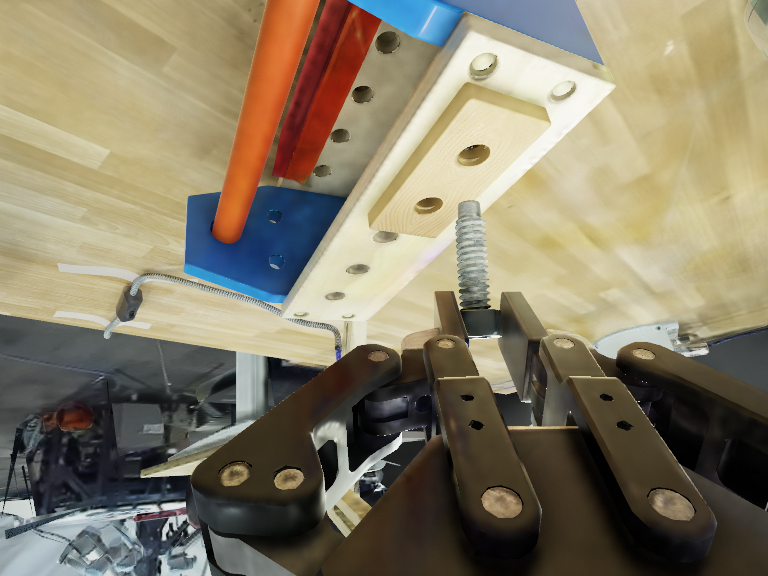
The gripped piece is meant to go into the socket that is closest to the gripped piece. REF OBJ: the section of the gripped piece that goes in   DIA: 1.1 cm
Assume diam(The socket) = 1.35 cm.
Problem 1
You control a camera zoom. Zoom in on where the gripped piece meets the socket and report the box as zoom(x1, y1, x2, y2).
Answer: zoom(330, 50, 590, 310)
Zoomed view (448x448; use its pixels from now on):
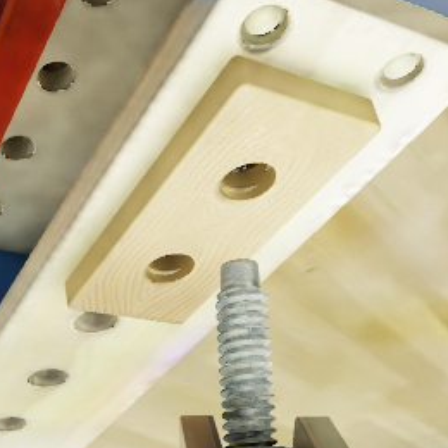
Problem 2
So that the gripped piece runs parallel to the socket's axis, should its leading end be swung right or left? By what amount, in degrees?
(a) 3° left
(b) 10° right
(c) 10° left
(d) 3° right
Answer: c
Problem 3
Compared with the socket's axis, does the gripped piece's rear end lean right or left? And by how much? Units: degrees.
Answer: Left, 10°
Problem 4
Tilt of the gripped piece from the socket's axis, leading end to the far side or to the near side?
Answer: Near side
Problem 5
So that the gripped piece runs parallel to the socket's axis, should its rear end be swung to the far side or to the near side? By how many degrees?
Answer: Near side, 12°
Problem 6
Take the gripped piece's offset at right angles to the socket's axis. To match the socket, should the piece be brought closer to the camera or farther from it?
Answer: Farther
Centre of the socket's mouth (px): (248, 182)
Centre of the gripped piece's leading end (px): (239, 264)
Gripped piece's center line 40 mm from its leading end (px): (250, 444)
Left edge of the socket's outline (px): (220, 191)
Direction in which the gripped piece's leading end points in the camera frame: [-0.03, -0.98, 0.17]
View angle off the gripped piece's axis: 71°
